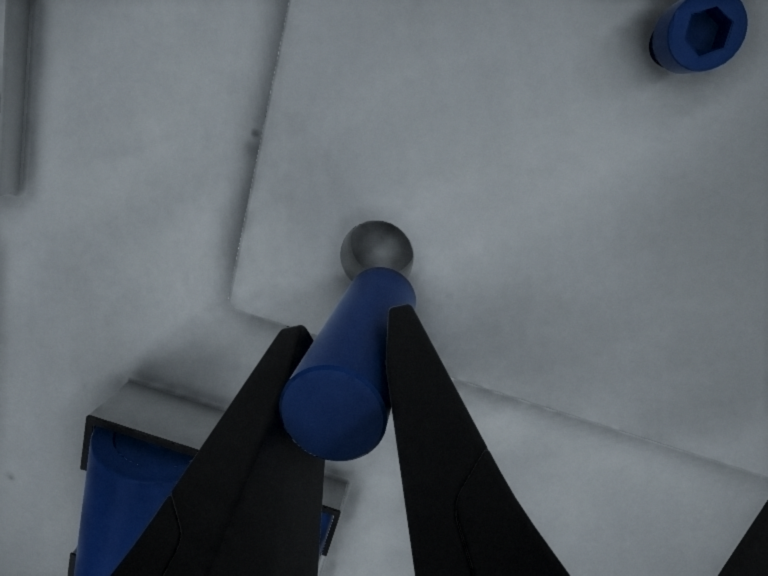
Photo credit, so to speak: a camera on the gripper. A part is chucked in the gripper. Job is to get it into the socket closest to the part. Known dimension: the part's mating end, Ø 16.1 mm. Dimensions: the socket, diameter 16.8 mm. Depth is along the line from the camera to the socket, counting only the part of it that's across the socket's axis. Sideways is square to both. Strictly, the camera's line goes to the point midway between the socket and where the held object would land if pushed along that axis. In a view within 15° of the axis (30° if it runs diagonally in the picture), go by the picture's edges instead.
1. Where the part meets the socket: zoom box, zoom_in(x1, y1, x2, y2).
zoom_in(220, 160, 530, 470)
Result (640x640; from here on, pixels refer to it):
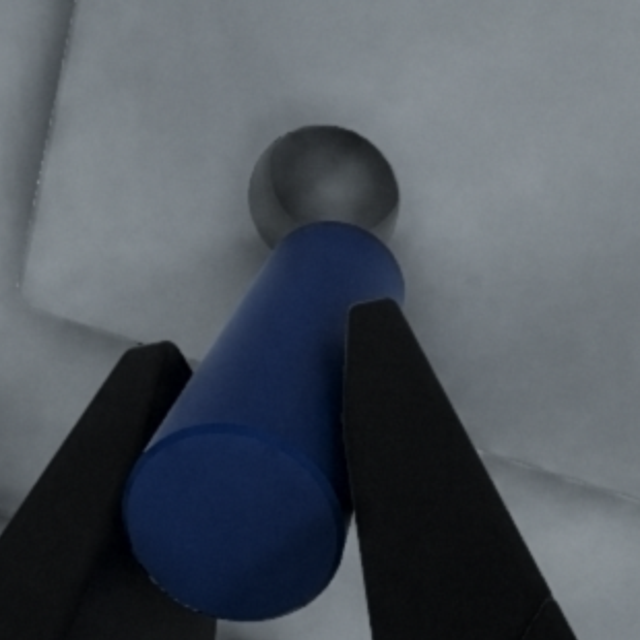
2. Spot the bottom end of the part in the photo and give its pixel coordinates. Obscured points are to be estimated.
(333, 288)
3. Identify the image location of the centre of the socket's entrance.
(323, 200)
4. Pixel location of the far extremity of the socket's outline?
(296, 266)
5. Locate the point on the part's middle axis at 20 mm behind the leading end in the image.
(304, 360)
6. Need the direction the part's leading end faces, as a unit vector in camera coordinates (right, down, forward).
[0.14, -0.32, 0.94]
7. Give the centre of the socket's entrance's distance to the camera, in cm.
12.6 cm
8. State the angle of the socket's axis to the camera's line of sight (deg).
17
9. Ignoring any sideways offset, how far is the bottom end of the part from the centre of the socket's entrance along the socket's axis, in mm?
2.8 mm
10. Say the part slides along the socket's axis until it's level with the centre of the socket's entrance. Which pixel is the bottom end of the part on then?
(336, 280)
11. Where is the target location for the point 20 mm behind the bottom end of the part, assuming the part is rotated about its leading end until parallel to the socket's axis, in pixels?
(309, 357)
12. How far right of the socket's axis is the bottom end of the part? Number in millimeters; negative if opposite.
4.8
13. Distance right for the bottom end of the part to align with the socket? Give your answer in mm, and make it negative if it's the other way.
-4.8
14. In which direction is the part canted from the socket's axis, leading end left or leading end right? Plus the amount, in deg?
1° right
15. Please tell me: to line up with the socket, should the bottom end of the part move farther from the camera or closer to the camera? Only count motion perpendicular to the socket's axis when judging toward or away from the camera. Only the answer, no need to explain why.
Closer
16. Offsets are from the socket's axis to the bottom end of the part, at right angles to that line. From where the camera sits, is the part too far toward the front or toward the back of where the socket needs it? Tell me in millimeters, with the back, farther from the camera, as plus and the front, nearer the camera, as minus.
+8.2 mm
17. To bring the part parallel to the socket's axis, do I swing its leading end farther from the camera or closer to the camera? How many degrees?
1° farther
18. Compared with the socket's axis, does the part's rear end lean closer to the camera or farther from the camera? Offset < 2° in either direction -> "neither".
neither
